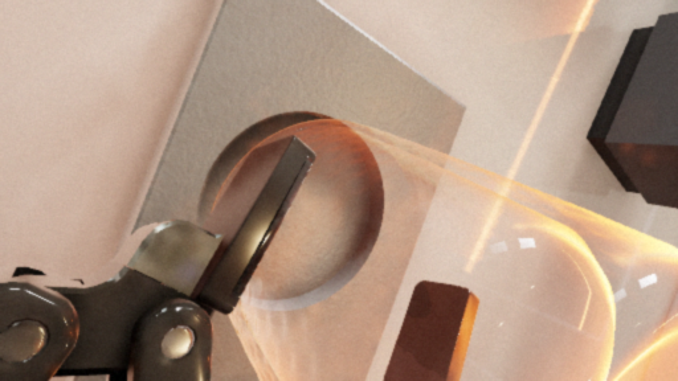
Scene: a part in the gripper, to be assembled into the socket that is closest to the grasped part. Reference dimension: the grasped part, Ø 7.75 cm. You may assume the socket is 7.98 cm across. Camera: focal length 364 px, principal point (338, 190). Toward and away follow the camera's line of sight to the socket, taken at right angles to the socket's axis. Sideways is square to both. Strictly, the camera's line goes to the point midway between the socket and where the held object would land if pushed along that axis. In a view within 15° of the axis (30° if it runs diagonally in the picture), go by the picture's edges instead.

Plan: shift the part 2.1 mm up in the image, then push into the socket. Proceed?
No. Tilt the part's rear end 6° up in the image, pivoting on its leading end. Then make that move, and slide it straight in.
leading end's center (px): (324, 232)
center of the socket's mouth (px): (303, 214)
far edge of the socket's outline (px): (371, 251)
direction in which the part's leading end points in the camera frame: [-0.43, -0.25, 0.87]
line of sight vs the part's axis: 32°
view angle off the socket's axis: 29°
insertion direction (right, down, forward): [-0.51, -0.17, 0.84]
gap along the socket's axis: 20.2 mm
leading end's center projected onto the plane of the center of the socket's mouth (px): (300, 218)
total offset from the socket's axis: 2.2 mm
